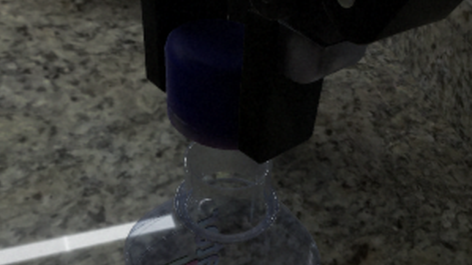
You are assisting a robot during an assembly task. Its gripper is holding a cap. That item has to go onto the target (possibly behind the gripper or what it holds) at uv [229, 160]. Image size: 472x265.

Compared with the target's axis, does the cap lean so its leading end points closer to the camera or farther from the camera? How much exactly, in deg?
6 deg closer

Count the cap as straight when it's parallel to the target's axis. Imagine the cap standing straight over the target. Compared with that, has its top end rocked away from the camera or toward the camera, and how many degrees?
Away from the camera, 6 degrees.

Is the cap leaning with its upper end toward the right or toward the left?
Its upper end is leaning toward the right.

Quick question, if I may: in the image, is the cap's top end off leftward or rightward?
It is off 2° rightward.

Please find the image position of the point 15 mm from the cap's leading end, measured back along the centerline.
[230, 67]

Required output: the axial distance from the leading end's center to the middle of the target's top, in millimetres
13.3

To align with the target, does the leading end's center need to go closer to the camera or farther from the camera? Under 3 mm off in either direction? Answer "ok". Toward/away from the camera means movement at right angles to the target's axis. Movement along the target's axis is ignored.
closer

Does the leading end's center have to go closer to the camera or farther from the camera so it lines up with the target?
closer

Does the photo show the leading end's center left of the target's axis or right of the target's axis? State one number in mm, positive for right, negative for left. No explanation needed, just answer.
-0.3

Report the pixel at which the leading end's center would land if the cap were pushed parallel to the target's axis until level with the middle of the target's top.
[228, 150]

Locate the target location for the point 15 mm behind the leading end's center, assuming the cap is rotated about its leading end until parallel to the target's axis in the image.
[228, 70]

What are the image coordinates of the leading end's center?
[228, 116]
